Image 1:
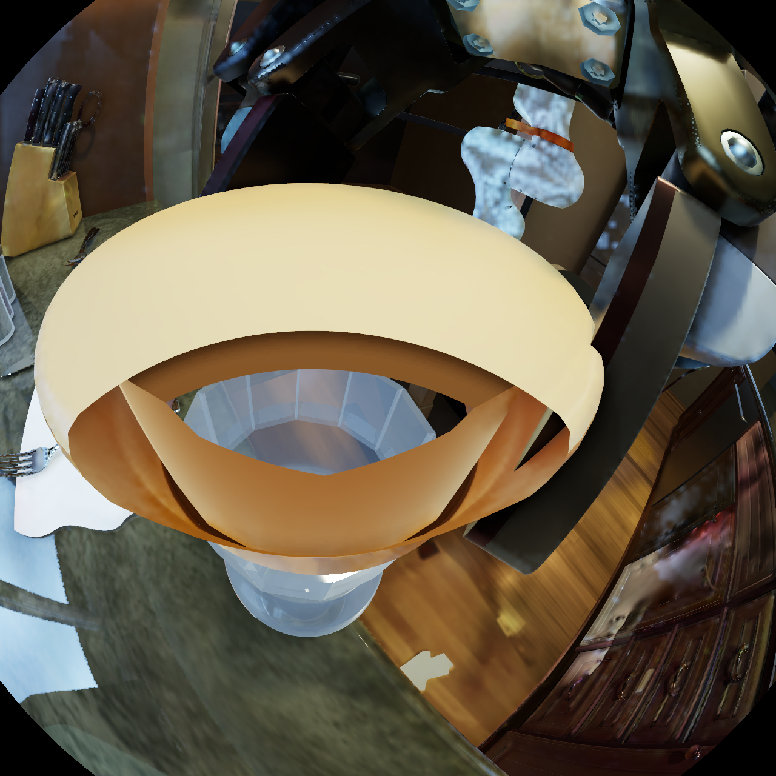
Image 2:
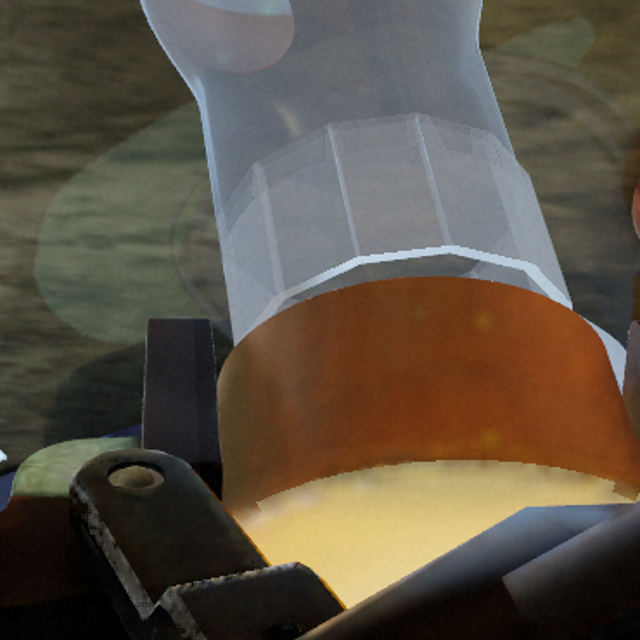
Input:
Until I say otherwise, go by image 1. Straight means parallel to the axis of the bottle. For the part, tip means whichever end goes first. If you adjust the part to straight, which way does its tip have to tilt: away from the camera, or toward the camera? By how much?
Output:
Away from the camera, 1.9 degrees

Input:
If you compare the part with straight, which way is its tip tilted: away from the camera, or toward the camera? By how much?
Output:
Toward the camera, 1.9 degrees

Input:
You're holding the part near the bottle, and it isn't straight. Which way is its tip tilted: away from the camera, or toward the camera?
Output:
toward

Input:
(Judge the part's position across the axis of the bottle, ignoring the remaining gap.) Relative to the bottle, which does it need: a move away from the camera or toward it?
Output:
toward

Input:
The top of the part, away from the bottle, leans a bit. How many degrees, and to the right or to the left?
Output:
4.5° to the left
